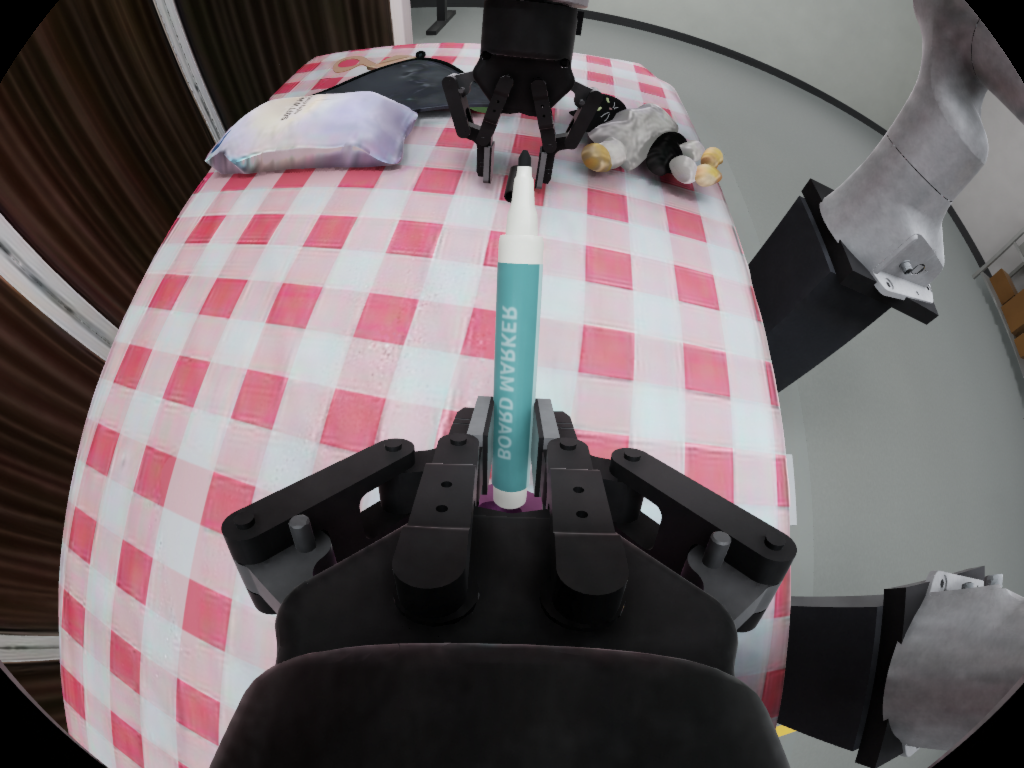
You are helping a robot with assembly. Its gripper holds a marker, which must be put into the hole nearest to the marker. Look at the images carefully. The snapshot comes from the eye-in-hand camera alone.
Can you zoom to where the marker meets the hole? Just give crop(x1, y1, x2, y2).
crop(410, 330, 630, 550)
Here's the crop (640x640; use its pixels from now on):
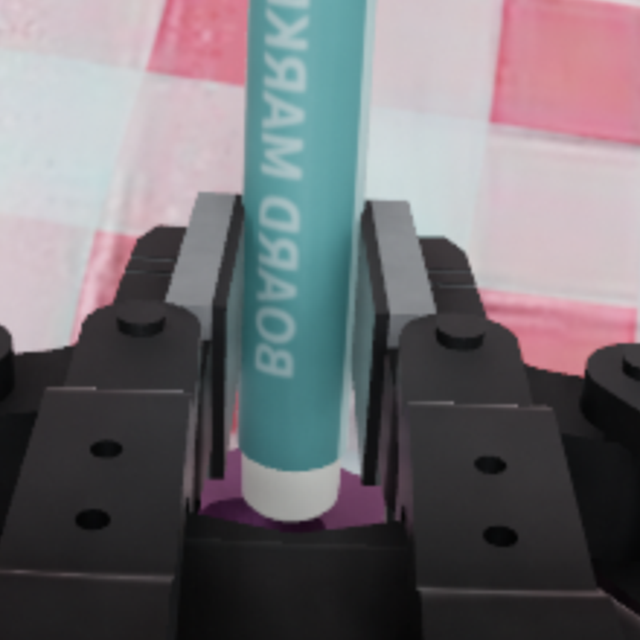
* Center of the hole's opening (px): (263, 522)
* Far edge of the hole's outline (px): (266, 499)
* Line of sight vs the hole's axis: 67.0°
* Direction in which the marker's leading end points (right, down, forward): [-0.04, 0.94, 0.33]
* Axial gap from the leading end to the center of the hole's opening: 3.4 mm
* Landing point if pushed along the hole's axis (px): (287, 518)
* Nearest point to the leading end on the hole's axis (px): (265, 500)
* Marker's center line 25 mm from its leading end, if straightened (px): (311, 333)
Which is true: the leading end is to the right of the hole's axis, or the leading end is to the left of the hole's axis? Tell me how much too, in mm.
3.4 mm right
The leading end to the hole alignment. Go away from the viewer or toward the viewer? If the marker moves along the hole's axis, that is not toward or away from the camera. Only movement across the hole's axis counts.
Toward
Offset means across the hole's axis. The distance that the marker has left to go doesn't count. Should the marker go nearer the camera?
Yes
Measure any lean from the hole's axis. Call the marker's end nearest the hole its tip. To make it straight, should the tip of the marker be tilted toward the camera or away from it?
The tip should be tilted 14.1° toward the camera.
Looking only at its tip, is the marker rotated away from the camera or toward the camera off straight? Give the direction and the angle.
Away from the camera, 14.1°
